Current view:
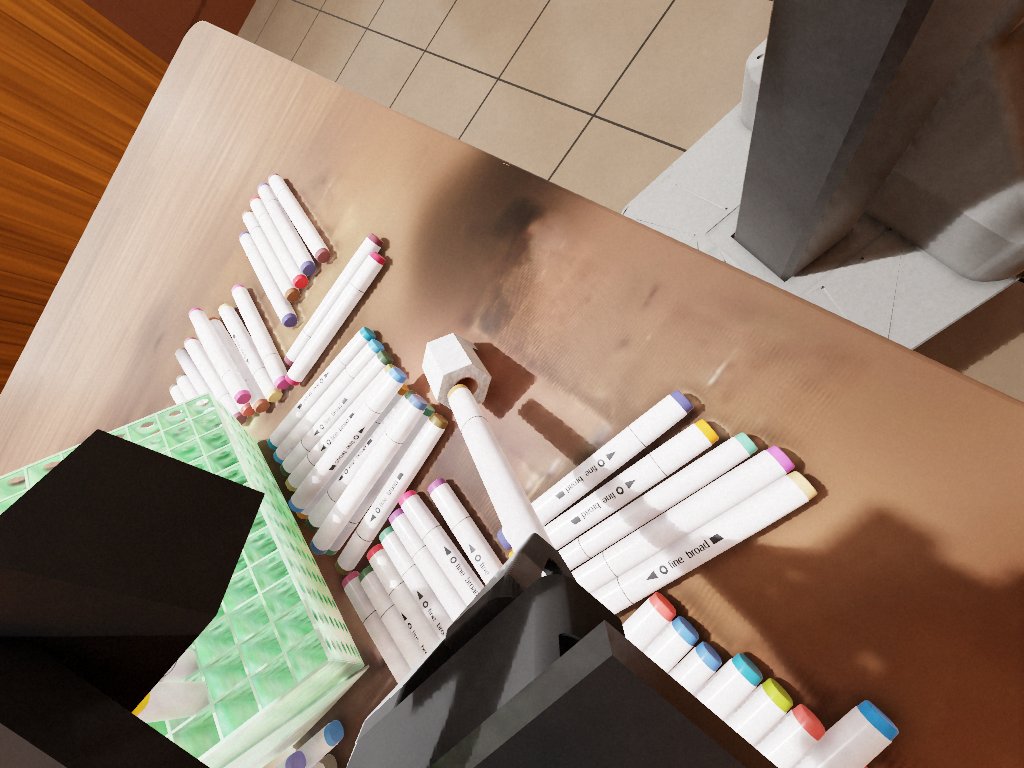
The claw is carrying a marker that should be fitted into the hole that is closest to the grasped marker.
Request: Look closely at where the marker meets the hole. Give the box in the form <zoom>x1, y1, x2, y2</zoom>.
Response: <zoom>400, 340, 500, 440</zoom>
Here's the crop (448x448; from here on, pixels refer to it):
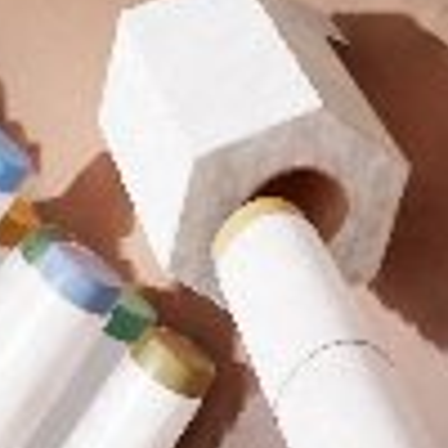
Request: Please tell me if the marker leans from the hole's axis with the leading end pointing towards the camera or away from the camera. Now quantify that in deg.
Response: 0°
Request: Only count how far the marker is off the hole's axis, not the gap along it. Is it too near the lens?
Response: Yes
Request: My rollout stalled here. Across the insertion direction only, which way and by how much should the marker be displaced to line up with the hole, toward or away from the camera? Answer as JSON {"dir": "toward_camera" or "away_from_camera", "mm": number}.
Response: {"dir": "away_from_camera", "mm": 3.9}
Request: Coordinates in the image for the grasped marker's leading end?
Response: (257, 236)
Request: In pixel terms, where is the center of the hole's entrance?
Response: (289, 219)
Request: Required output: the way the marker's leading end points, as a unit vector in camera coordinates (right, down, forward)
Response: [-0.37, -0.54, 0.75]
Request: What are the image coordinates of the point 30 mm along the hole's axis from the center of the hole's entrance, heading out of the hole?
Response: (353, 338)
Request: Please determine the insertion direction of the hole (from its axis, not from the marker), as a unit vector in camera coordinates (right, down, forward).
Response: [-0.38, -0.53, 0.76]
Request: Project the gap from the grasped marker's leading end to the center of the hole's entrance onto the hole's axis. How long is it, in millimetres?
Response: 5.0 mm
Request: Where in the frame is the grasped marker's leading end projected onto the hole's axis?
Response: (299, 238)
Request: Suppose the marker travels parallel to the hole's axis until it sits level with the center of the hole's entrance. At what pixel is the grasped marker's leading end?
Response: (248, 217)
